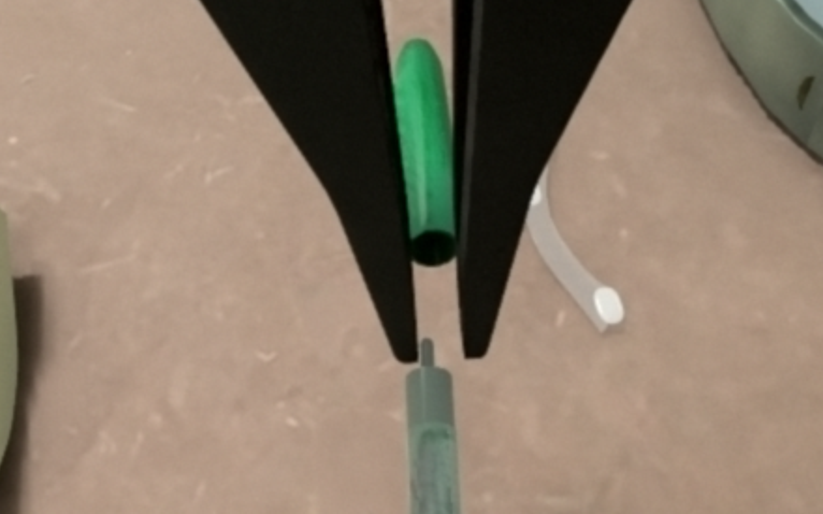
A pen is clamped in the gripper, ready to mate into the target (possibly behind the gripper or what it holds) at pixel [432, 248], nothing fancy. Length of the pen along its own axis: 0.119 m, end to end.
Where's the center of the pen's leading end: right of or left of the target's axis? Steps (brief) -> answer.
Leading end at (426, 338), target at (432, 248)
Gap along the axis ≈ 18.3 mm
Pushed straight in, it lands at (419, 246)
Its miss has a component of 12.8 px left
Scale that way ≈ 6.14 px/mm
Offset = 12.8 / 6.14 = 2.1 mm
Final answer: left
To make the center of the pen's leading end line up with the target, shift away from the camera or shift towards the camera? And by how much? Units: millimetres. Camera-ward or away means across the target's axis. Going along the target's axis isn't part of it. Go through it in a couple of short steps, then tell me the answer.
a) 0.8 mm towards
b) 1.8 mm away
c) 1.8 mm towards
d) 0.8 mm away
Leading end at (426, 338), target at (432, 248)
Gap along the axis ≈ 18.3 mm
Pushed straight in, it lands at (419, 246)
Its miss has a component of 3.4 px towards the camera
Scale that way ≈ 4.43 px/mm
Offset = 3.4 / 4.43 = 0.8 mm
Final answer: d
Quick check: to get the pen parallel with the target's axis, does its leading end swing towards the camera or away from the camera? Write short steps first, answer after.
Leading end at (426, 338)
20 mm back along its center line: (432, 455)
If it were straight, that would be at (434, 450)
The difference has a component of 4.6 px away from the camera
At about 3.48 px/mm, that's 4.6 / 3.48 = 1.3 mm
Its rear end leans asin(1.3 / 20) = 4° that way, so its leading end points towards the camera
Final answer: away
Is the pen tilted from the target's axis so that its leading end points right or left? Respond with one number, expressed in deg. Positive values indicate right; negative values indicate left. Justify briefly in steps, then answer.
Leading end at (426, 338)
20 mm back along its center line: (432, 455)
If it were straight, that would be at (434, 450)
The difference has a component of 3.0 px left
At about 6.81 px/mm, that's 3.0 / 6.81 = 0.4 mm
Its rear end leans asin(0.4 / 20) = 1° that way, so its leading end points right
Final answer: 1
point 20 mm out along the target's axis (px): (441, 349)
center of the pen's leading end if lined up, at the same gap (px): (440, 340)
